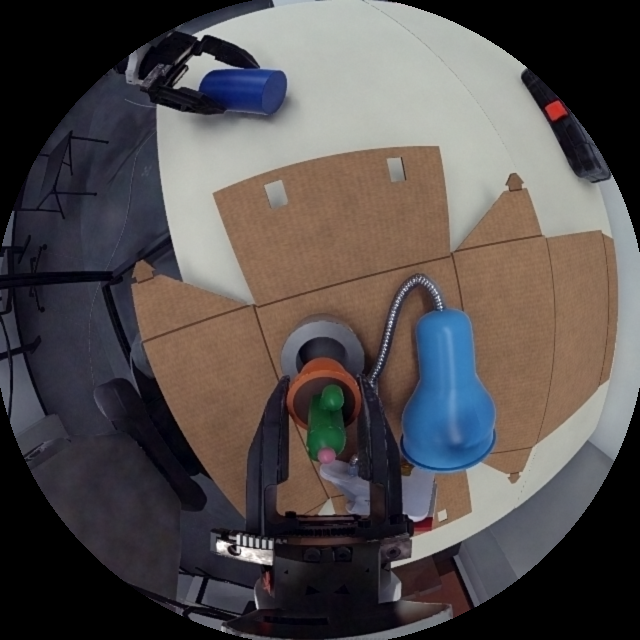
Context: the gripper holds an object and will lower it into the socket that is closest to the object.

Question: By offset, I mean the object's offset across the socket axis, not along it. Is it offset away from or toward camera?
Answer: Away
